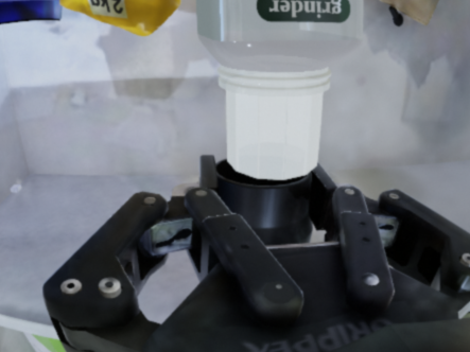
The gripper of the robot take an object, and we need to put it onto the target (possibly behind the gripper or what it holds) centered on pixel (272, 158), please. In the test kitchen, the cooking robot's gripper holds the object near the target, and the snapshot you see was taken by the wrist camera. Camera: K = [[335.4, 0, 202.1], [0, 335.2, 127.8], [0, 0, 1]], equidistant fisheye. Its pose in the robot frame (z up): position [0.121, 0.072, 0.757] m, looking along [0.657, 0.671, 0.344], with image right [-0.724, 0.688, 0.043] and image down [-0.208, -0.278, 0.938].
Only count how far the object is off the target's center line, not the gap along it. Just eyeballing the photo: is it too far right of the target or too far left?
It's too far left.
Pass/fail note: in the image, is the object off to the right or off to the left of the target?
Off to the left
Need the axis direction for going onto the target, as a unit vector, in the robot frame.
[0.00, 0.00, -1.00]
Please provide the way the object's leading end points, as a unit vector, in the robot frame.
[0.07, 0.12, -0.99]
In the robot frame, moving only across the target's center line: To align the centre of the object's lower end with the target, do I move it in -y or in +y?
+y
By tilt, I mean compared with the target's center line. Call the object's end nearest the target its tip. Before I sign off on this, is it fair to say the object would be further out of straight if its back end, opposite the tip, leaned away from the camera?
No
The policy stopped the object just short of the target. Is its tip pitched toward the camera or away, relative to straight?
Its tip is pitched away from the camera.
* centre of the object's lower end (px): (261, 168)
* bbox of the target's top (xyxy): [228, 141, 317, 179]
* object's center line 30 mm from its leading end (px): (258, 225)
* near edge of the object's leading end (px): (260, 187)
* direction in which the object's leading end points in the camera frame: [-0.01, -0.98, -0.21]
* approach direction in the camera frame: [-0.04, -0.94, -0.34]
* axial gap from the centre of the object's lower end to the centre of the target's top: 5.5 mm
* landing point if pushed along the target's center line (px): (262, 157)
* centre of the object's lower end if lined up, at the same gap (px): (272, 169)
